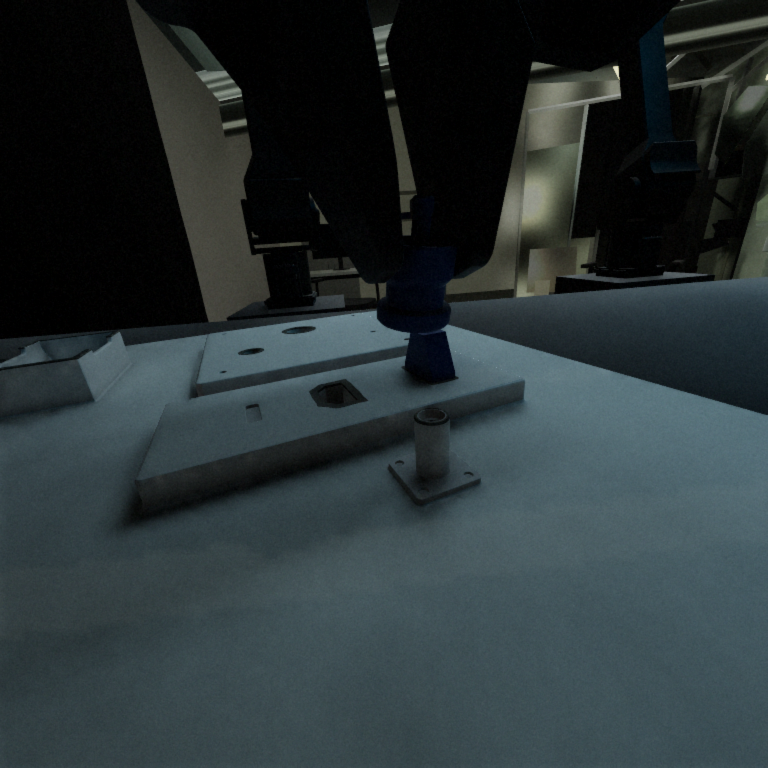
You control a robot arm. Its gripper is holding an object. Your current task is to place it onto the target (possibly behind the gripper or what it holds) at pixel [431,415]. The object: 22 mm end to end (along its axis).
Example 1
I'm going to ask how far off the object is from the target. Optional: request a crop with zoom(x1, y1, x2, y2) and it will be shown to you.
zoom(300, 130, 630, 460)
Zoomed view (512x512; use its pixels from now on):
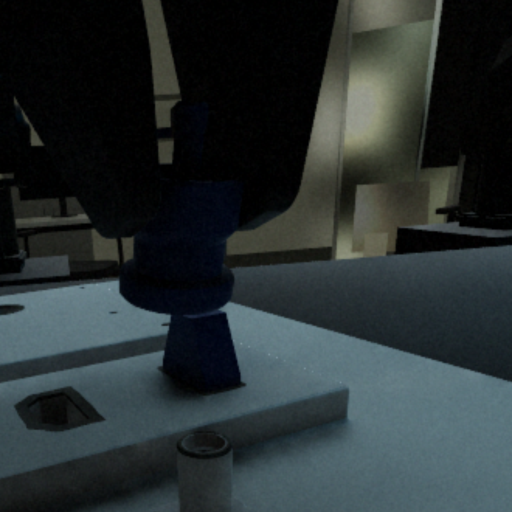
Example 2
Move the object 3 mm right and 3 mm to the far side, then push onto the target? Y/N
No. Swing the object's top 7° left and 9° to the far side, pivoting on its lower end. Then make that move, and push it straight on.
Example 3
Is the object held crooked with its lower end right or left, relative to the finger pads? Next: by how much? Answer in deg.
0°
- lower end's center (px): (175, 294)
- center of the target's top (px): (204, 442)
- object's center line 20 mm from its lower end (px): (190, 121)
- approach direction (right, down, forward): [0.07, 0.93, 0.37]
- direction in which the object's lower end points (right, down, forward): [-0.04, 0.85, 0.52]
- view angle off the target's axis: 63°
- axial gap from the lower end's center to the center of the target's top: 23 mm
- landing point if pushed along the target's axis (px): (181, 453)
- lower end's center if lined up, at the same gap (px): (201, 288)
